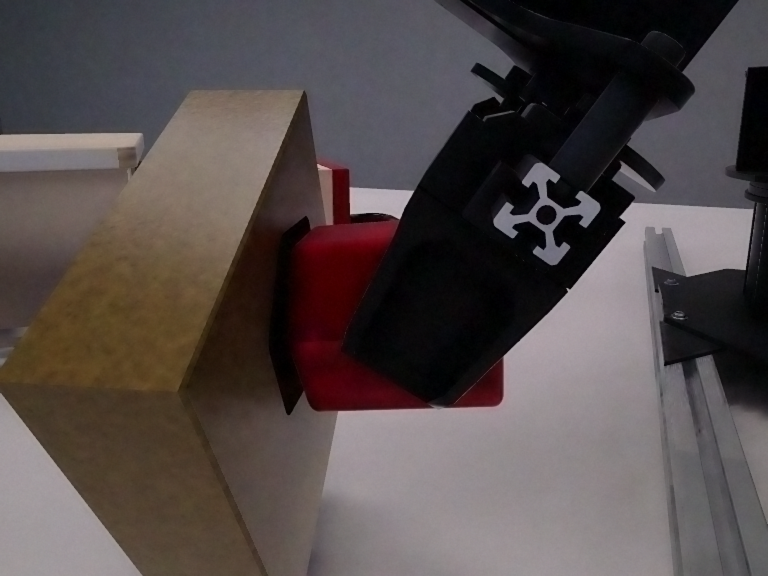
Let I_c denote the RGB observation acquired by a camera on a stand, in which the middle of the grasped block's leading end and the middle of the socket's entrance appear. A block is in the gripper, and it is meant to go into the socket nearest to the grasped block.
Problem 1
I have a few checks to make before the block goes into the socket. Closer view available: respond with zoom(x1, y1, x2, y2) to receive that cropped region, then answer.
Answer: zoom(60, 120, 470, 530)
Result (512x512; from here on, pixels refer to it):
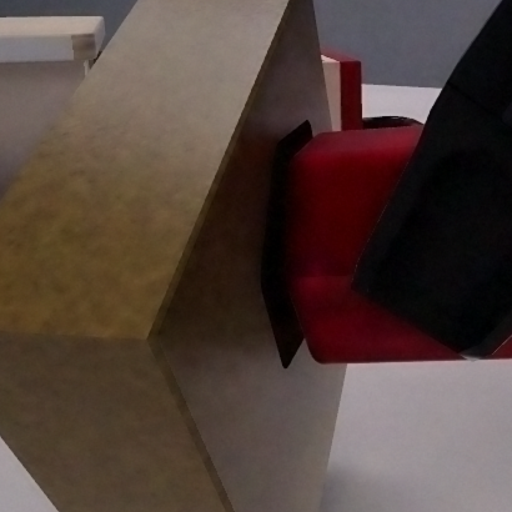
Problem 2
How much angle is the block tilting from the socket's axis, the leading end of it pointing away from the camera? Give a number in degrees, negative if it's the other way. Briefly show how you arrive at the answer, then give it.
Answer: If it were straight, the block would be seen about 77° from end-on
It's seen about 76° from end-on
Its back end leans 77 - 76 = 1° toward the camera, so its leading end points away from the camera
Answer: 1
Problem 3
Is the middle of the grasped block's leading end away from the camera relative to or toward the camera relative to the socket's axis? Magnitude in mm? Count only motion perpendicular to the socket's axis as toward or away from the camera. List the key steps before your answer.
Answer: Leading end at (312, 245), socket at (297, 240)
Gap along the axis ≈ 2.9 mm
Pushed straight in, it lands at (297, 245)
Its miss has a component of 0.5 px toward the camera
Scale that way ≈ 1.36 px/mm
Offset = 0.5 / 1.36 = 0.4 mm
Answer: toward, 0.4 mm
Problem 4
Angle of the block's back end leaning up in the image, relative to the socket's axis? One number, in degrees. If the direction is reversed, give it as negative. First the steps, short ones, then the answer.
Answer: Leading end at (312, 245)
10 mm back along its center line: (366, 243)
If it were straight, that would be at (366, 247)
The difference has a component of 4.8 px up in the image
At about 5.5 px/mm, that's 4.8 / 5.5 = 0.9 mm
Its back end leans asin(0.9 / 10) = 5° that way, so its leading end points down in the image
Answer: 5
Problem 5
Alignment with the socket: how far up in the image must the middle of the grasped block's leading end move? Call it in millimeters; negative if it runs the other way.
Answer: 0.8
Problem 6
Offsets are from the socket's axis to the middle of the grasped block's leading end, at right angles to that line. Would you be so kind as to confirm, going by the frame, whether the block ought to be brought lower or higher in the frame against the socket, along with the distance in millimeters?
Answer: Higher, 0.8 mm
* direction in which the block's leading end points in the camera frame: [-0.99, 0.05, 0.13]
